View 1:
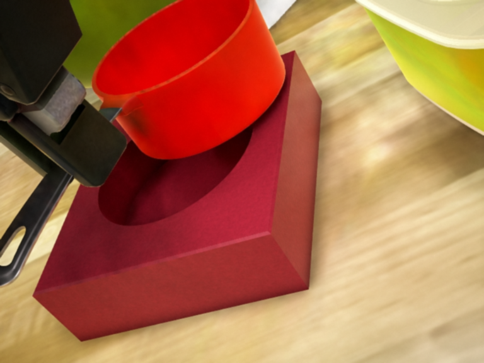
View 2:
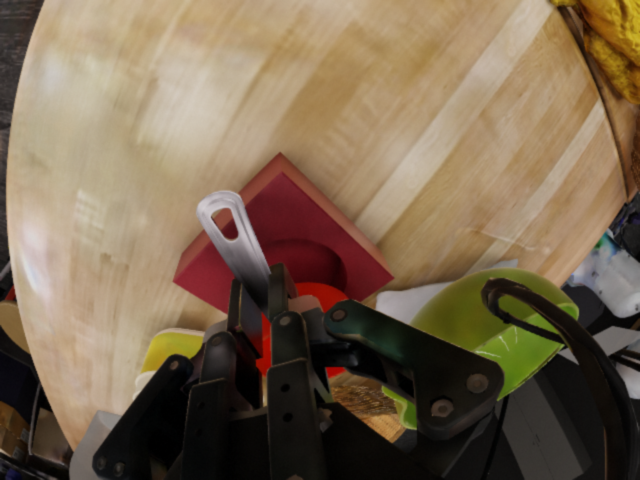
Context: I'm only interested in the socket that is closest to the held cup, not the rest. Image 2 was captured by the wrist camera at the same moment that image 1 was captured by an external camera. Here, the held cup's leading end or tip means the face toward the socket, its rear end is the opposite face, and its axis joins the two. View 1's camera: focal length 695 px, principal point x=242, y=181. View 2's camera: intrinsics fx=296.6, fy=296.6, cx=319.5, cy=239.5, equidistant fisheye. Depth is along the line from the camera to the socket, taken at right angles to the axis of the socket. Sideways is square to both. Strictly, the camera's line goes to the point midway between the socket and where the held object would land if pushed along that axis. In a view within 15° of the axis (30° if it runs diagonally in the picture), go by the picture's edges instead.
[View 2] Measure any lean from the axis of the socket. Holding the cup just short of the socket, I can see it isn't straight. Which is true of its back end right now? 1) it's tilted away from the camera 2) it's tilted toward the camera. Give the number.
1

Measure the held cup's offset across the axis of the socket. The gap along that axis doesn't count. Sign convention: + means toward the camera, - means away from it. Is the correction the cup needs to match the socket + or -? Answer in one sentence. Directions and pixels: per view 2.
The correction is +.

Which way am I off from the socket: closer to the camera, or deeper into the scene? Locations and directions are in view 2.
Deeper into the scene.

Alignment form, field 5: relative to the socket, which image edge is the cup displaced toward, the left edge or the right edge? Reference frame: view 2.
Right edge

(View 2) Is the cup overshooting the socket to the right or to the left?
right

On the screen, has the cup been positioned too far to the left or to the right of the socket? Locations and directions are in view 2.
It has been positioned too far to the right.
